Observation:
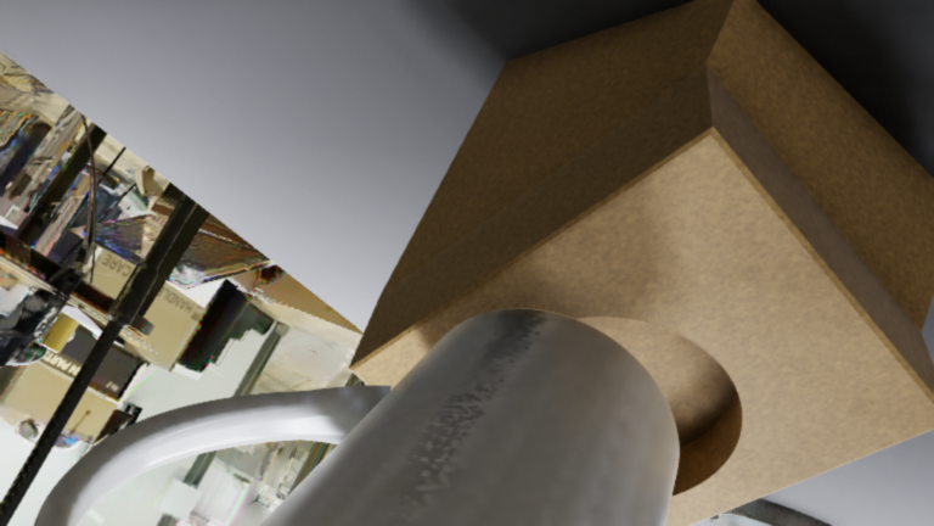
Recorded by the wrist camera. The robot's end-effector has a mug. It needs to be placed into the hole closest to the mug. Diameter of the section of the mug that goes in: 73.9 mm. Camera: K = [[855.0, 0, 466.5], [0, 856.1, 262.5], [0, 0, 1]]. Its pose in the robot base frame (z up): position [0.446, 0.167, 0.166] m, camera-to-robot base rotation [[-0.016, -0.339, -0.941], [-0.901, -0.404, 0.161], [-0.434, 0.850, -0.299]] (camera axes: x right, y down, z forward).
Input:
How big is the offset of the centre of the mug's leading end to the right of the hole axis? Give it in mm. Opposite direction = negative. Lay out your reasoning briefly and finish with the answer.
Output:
Leading end at [546, 421], hole at [608, 417]
Gap along the axis ≈ 18.4 mm
Pushed straight in, it lands at [553, 375]
Its miss has a component of 59.7 px to the left
Scale that way ≈ 3.48 px/mm
Offset = 59.7 / 3.48 = 17.2 mm
=> -17.2
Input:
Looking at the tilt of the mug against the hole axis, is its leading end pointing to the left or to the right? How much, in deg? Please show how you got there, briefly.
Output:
Leading end at [546, 421]
30 mm back along its center line: [506, 494]
If it were straight, that would be at [533, 510]
The difference has a component of 28.2 px to the left
At about 4.15 px/mm, that's 28.2 / 4.15 = 6.8 mm
Its rear end leans asin(6.8 / 30) = 13° that way, so its leading end points to the right
=> 13° right
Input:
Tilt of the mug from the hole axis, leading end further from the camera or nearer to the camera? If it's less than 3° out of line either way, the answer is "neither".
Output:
Further
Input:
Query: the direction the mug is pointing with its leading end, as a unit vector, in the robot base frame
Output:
[-0.62, -0.05, -0.79]
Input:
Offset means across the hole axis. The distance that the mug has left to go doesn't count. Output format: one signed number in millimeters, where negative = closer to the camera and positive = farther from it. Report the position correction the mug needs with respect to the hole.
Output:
13.8
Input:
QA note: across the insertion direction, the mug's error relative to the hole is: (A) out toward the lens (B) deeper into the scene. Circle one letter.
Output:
A
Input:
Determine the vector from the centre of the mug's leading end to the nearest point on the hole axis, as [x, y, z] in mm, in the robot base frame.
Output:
[-9.8, -19.6, 2.2]
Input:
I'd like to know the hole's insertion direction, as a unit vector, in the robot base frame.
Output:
[-0.57, 0.20, -0.80]
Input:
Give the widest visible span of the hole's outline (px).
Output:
260
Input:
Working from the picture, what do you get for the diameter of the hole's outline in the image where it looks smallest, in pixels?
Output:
184
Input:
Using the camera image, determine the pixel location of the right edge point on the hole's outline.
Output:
[740, 434]
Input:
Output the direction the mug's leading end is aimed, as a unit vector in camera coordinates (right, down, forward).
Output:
[0.40, -0.44, 0.81]
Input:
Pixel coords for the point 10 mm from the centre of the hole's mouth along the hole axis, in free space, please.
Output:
[607, 442]
